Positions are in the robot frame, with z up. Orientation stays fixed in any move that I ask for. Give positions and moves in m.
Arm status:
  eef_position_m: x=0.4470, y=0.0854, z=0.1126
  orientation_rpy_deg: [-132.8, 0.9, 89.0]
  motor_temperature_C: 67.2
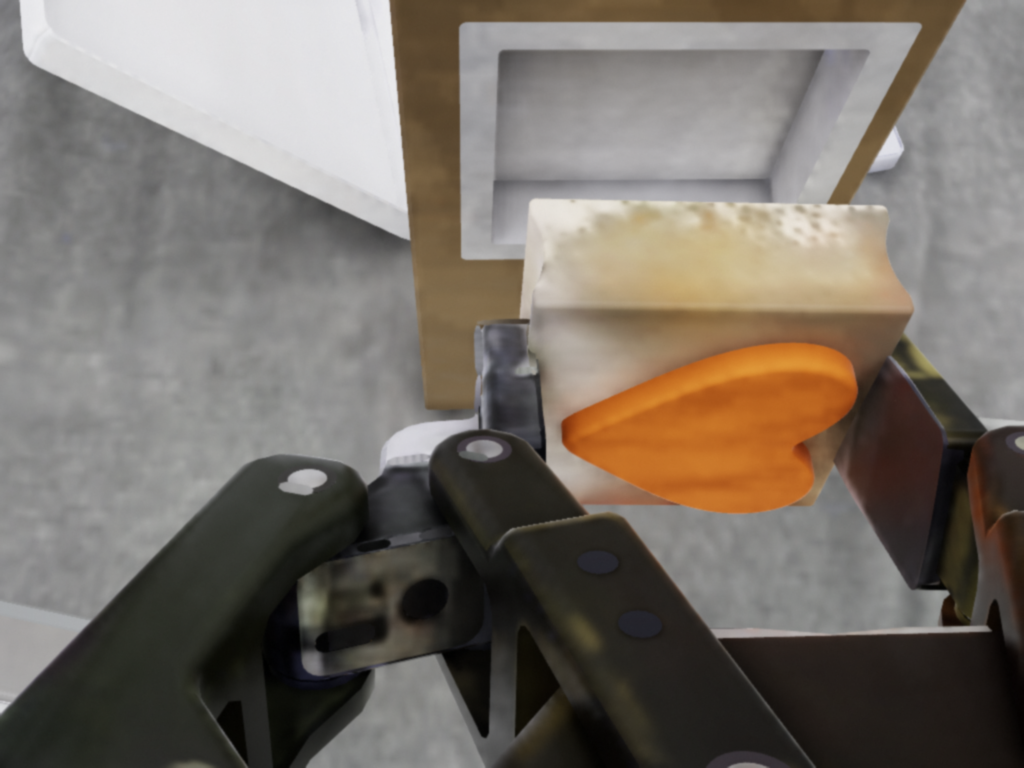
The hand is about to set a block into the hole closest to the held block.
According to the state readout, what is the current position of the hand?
x=0.4470, y=0.0854, z=0.1126

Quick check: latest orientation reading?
[-132.8, 0.9, 89.0]

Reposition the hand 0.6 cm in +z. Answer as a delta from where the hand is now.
x=0.0000, y=0.0000, z=0.0060
